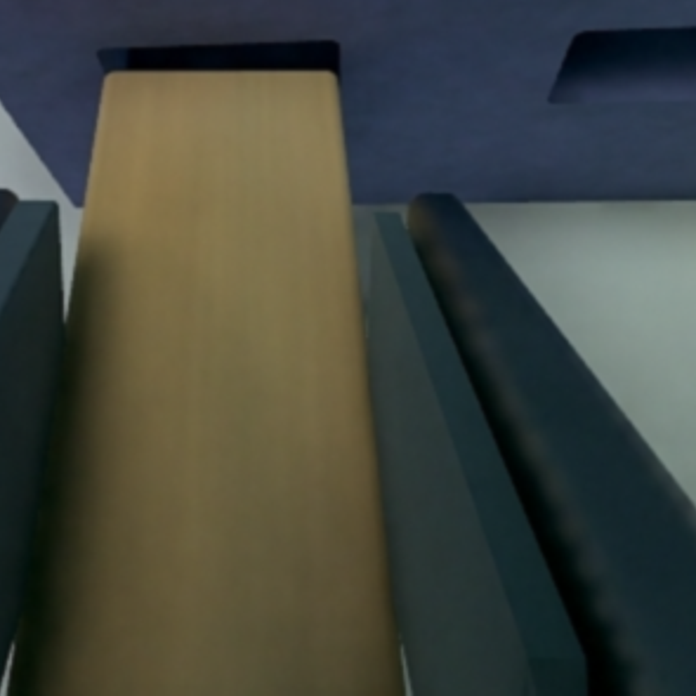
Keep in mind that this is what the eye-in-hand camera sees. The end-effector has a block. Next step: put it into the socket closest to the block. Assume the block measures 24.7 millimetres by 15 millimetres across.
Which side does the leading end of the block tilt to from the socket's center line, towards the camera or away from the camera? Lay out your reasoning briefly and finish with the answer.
If it were straight, the block would be seen about 65° from end-on
It's seen about 42° from end-on
Its rear end leans 65 - 42 = 23° towards the camera, so its leading end points away from the camera
=> away

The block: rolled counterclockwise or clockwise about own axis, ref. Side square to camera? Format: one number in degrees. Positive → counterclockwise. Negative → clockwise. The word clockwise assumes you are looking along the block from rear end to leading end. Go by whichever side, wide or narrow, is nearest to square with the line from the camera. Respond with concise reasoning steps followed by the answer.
Across its leading end, its midline runs from (110, 119) to (333, 118)
Square to the camera, that would run from (110, 116) to (333, 121)
So it's rolled about 2° counterclockwise
=> 2

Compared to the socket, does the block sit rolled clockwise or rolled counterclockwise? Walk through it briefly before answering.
Across its leading end, its midline runs from (110, 119) to (333, 118)
Matched to the socket, that would run from (111, 126) to (333, 111)
So it's rolled about 5° clockwise
=> clockwise

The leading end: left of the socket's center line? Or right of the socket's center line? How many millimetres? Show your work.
Leading end at (221, 119), socket at (223, 80)
Gap along the axis ≈ 4.7 mm
Pushed straight in, it lands at (222, 81)
Its miss has a component of 1.3 px left
Scale that way ≈ 8.9 px/mm
Offset = 1.3 / 8.9 = 0.1 mm
=> 0.1 mm left
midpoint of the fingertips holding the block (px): (212, 324)
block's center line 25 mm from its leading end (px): (217, 301)
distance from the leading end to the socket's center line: 0.3 mm
